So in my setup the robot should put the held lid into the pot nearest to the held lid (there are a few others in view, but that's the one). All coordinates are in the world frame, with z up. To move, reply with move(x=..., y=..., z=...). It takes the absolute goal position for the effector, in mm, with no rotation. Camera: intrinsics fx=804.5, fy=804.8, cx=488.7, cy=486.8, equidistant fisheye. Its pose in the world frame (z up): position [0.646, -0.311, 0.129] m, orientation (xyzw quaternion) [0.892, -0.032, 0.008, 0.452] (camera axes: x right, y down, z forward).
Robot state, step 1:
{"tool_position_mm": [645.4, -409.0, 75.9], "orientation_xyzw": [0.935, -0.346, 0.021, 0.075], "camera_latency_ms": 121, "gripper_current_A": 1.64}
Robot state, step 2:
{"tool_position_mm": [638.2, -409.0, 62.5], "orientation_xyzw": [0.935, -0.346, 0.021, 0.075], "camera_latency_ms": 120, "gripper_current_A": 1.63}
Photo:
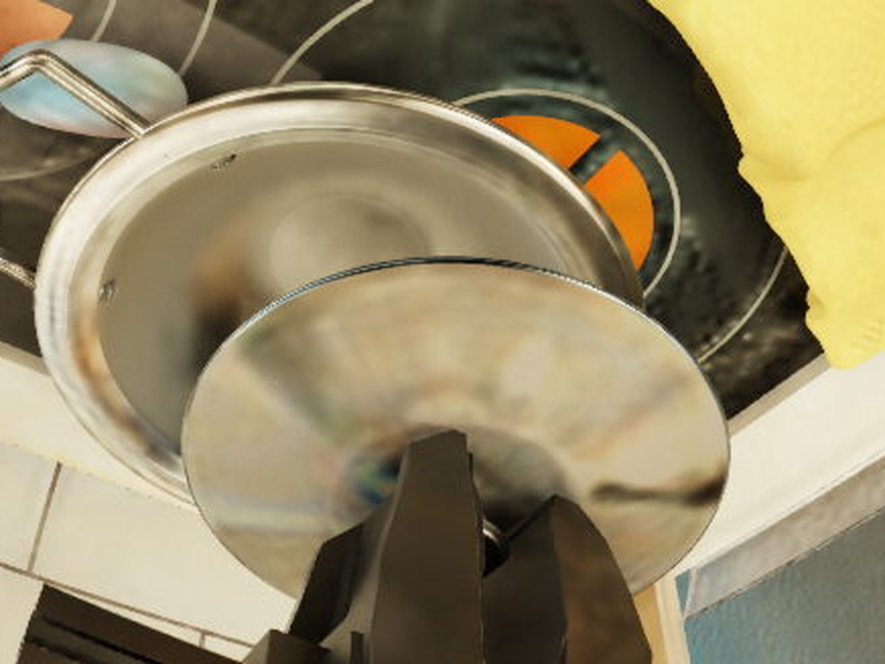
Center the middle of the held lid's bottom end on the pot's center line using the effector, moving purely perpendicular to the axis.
move(x=618.9, y=-403.9, z=62.5)
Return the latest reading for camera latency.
120 ms
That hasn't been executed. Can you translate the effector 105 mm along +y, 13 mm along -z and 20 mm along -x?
move(x=618.2, y=-304.0, z=49.5)
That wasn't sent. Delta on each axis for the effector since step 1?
[-7.2, 0.0, -13.4]
